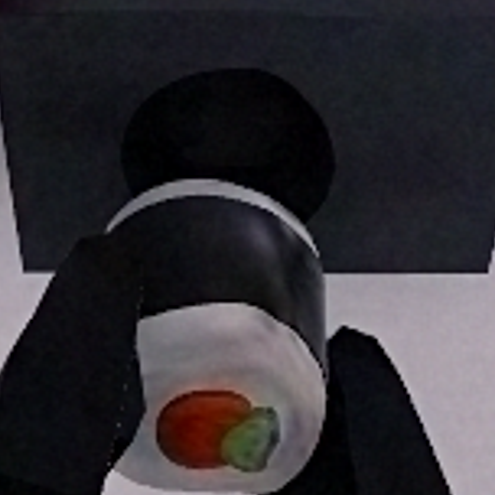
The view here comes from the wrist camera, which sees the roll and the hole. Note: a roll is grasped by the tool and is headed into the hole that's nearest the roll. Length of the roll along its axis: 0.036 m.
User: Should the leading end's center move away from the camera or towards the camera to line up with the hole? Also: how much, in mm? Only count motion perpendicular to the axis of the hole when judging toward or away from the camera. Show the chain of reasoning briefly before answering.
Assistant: Leading end at (210, 261), hole at (231, 162)
Gap along the axis ≈ 26.8 mm
Pushed straight in, it lands at (210, 155)
Its miss has a component of 7.3 px towards the camera
Scale that way ≈ 4.65 px/mm
Offset = 7.3 / 4.65 = 1.6 mm
Answer: Away, 1.6 mm
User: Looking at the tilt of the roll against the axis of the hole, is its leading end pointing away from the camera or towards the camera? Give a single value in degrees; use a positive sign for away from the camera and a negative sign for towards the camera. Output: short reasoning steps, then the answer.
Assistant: If it were straight, the roll would be seen about 43° from end-on
It's seen about 43° from end-on
Its rear end leans 43 - 43 = 0°
Answer: 0
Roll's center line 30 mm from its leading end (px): (209, 416)
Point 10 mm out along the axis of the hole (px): (232, 199)
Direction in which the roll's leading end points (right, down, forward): [0.01, -0.65, 0.76]
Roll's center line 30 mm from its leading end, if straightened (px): (210, 416)
